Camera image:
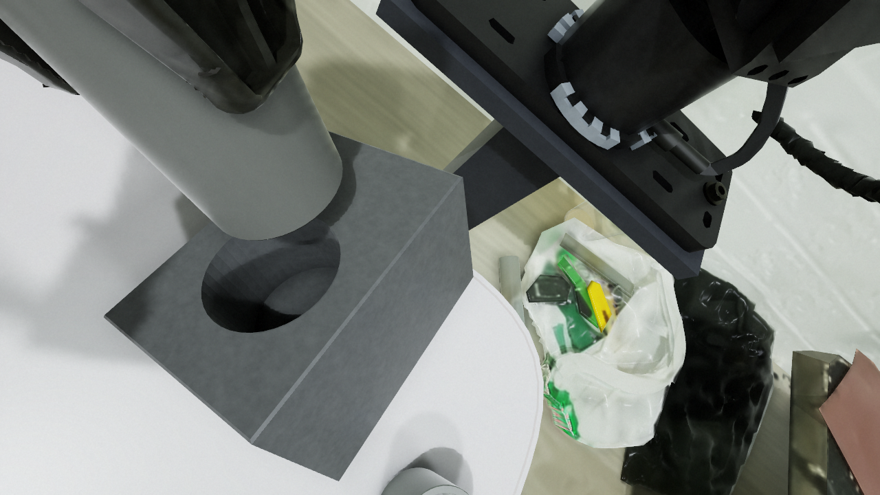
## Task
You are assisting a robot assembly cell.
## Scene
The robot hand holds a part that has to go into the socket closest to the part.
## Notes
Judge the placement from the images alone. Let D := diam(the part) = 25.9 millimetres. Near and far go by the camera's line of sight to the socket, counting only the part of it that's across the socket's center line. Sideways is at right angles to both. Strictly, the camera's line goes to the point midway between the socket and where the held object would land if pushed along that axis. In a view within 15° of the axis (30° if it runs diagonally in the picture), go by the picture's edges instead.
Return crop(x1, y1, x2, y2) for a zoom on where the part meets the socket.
crop(140, 90, 460, 410)
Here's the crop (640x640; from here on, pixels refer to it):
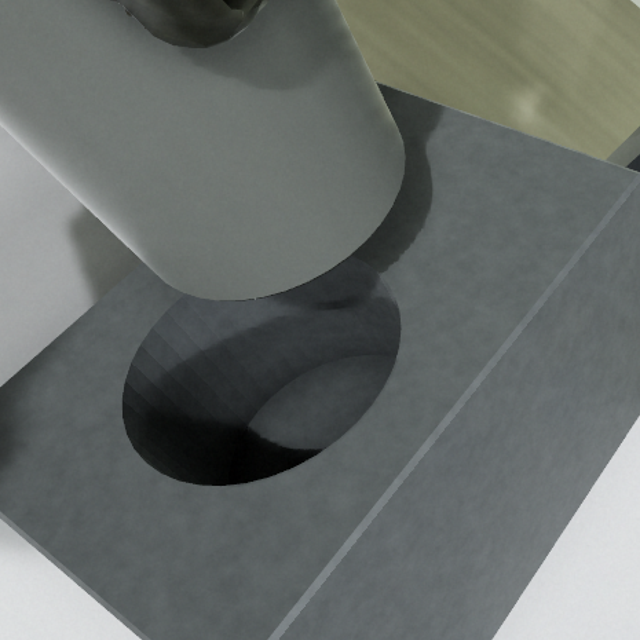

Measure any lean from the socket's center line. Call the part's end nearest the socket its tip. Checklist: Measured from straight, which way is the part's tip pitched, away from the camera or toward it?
The tip is pitched 3° away from the camera.

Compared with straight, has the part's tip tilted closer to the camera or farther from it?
Farther from the camera.
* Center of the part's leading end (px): (275, 189)

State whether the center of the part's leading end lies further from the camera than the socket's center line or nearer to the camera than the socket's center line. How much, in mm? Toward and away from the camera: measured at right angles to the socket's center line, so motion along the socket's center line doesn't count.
Further, 6.8 mm

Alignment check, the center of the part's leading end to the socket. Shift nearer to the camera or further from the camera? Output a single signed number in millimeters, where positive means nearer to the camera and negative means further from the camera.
6.8
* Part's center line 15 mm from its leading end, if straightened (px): (193, 56)
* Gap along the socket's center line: 11.0 mm
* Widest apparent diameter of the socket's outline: 302 px
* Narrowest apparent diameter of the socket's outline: 207 px
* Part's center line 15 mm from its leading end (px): (186, 66)
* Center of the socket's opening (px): (262, 354)

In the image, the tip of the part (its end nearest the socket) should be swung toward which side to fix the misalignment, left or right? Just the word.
left

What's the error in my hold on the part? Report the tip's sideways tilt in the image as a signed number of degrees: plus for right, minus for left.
4°
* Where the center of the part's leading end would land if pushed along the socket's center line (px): (320, 263)
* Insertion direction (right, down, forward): [0.12, 0.59, 0.80]
